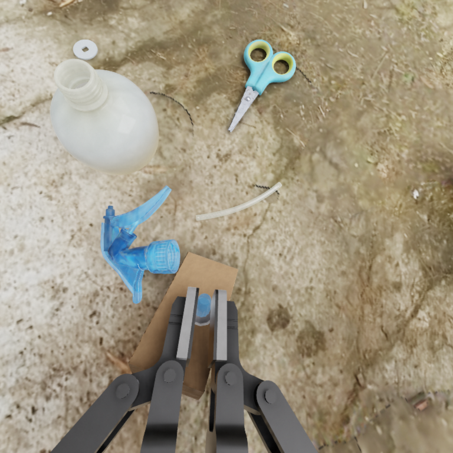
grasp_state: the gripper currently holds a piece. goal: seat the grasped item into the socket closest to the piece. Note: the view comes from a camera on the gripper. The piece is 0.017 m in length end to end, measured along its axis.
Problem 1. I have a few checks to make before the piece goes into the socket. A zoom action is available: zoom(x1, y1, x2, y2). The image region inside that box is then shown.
zoom(140, 260, 240, 360)
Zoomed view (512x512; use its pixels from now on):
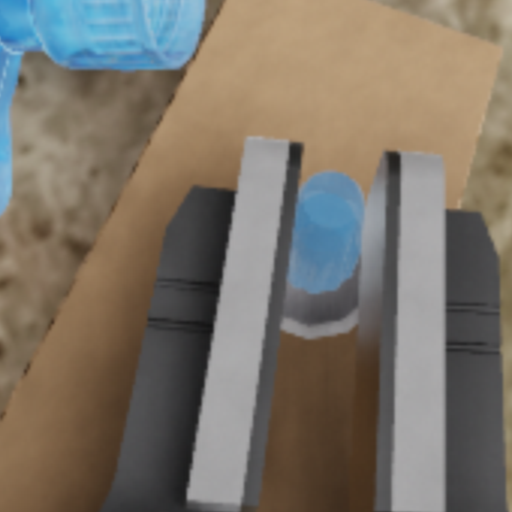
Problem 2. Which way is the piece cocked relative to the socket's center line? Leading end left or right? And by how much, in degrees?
0°
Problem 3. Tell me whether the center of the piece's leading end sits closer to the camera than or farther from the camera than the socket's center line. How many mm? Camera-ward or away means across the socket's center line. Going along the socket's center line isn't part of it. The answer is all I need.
closer, 0.3 mm
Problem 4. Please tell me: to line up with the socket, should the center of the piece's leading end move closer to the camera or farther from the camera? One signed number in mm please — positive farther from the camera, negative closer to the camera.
0.3
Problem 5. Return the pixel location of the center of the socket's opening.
(314, 261)
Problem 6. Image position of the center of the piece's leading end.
(317, 252)
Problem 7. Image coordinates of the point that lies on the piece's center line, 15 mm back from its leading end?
(330, 206)
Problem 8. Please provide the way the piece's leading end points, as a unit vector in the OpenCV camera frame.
[-0.19, 0.66, 0.73]
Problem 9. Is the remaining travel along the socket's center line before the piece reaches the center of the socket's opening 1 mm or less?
no
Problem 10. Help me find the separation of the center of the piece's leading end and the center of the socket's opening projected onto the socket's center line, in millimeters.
3.3 mm
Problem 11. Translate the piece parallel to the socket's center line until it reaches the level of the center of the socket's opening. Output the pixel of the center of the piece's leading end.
(314, 263)
